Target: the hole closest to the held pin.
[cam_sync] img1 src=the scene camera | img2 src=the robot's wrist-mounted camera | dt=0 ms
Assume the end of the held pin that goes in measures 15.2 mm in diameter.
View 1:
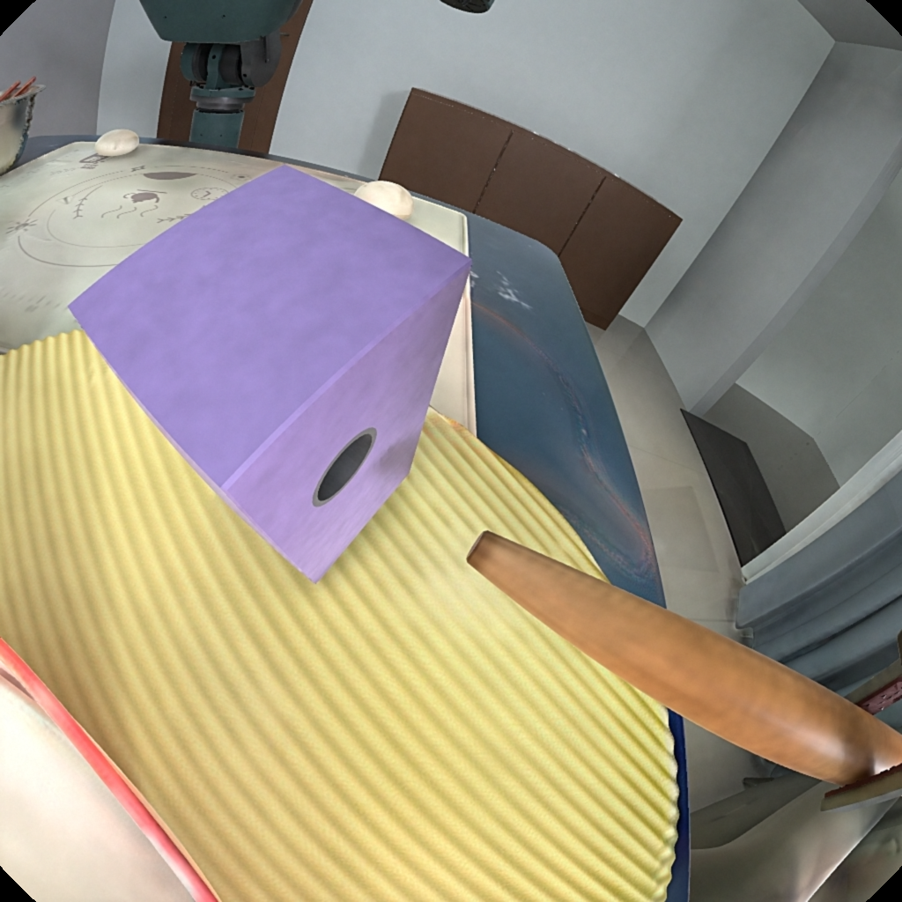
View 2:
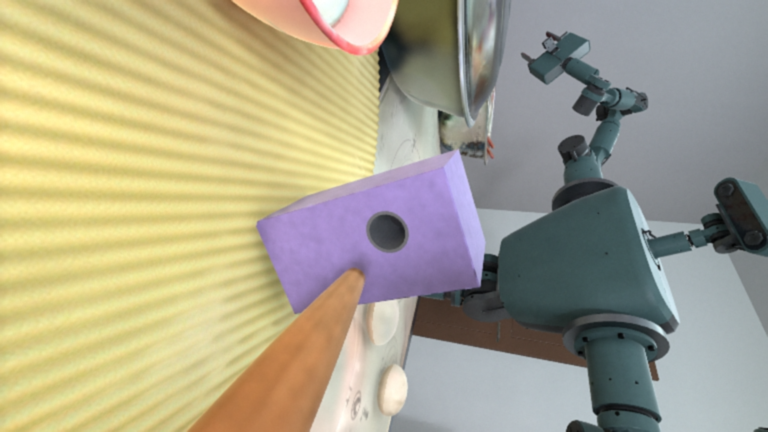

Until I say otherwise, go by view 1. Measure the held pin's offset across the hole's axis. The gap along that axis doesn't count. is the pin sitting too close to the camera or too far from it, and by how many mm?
too far from the camera, 6.0 mm
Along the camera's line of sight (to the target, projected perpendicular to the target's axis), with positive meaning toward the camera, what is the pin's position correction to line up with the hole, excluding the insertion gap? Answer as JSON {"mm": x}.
{"mm": 6.0}
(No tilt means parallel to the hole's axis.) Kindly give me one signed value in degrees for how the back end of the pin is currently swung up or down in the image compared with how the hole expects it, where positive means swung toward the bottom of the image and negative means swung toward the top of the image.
-4°
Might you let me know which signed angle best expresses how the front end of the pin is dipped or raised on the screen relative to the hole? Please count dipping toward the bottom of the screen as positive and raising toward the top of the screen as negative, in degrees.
+4°
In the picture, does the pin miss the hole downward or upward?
It misses upward in the picture.
